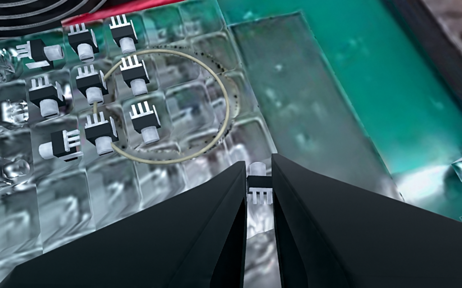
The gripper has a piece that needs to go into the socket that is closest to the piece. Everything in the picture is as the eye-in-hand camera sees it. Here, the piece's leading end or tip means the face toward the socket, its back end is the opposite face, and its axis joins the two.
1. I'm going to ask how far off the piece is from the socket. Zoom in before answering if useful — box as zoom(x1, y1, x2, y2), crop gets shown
zoom(220, 110, 380, 270)
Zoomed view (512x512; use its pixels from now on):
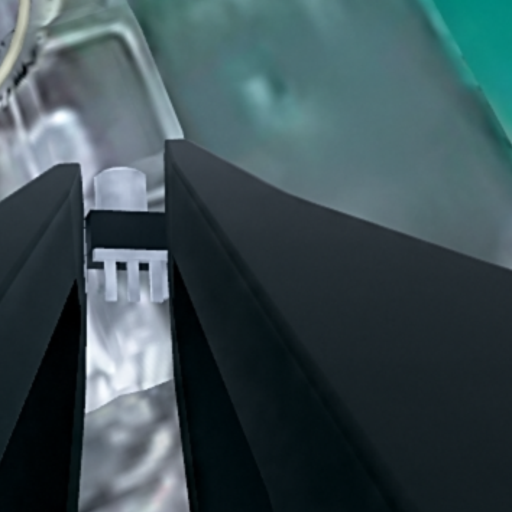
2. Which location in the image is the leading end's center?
(114, 251)
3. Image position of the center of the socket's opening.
(156, 271)
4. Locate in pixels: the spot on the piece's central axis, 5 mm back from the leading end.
(123, 240)
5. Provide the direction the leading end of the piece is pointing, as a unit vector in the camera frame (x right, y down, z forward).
[-0.13, 0.41, 0.90]
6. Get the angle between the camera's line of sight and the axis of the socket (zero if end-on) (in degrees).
13.9°
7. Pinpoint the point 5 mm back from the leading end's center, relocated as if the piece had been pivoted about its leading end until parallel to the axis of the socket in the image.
(120, 244)
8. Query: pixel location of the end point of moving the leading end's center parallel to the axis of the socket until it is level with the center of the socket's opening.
(112, 253)
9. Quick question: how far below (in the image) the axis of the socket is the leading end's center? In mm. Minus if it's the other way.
-2.2
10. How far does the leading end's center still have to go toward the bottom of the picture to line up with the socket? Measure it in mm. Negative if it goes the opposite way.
2.2
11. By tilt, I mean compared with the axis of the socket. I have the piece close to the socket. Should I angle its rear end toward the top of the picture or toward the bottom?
Bottom
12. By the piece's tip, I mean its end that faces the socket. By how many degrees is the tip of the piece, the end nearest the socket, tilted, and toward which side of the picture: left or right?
4.6° to the left
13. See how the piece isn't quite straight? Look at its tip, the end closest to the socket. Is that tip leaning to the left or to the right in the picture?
Left
